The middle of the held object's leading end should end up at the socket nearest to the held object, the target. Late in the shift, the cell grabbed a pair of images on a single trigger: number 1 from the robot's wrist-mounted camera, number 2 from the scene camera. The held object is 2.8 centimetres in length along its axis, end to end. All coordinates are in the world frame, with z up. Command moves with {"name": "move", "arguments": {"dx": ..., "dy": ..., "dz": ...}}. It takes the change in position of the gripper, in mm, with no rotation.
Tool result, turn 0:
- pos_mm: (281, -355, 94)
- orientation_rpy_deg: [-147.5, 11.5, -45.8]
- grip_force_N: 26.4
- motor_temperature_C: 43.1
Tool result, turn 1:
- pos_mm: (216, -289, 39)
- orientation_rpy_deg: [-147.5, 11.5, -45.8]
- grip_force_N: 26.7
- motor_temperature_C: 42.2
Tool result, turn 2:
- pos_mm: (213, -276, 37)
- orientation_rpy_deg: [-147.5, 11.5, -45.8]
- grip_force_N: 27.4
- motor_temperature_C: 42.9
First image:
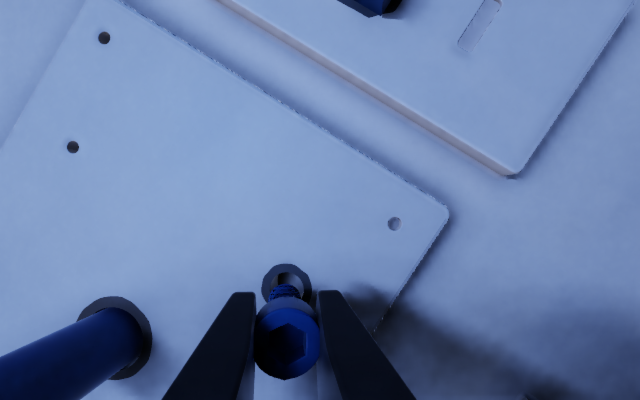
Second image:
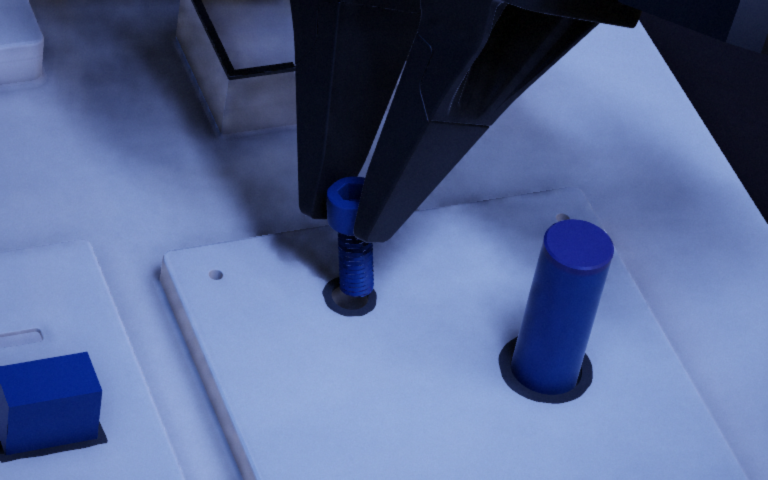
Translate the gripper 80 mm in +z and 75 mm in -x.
{"name": "move", "arguments": {"dx": -75, "dy": 0, "dz": 80}}

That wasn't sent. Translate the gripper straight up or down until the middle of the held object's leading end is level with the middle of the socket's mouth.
{"name": "move", "arguments": {"dx": 0, "dy": 0, "dz": -1}}
